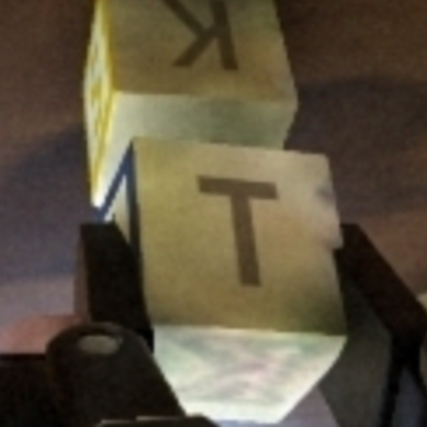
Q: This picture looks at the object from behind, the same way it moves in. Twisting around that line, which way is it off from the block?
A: Clockwise.

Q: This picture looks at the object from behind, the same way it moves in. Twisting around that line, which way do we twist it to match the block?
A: Counterclockwise.

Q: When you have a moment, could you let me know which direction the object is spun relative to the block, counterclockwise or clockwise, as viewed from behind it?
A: Clockwise

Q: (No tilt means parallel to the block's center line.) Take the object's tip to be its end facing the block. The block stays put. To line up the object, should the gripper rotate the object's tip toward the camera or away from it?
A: Rotate the tip 5° away from the camera.

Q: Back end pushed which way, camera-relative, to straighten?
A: Toward the camera.

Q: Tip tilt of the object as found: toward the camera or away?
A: As found, the tip is tilted 5° toward the camera.

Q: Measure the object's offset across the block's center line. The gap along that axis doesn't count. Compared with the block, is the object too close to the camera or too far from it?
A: Too close

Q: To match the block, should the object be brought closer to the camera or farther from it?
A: Farther
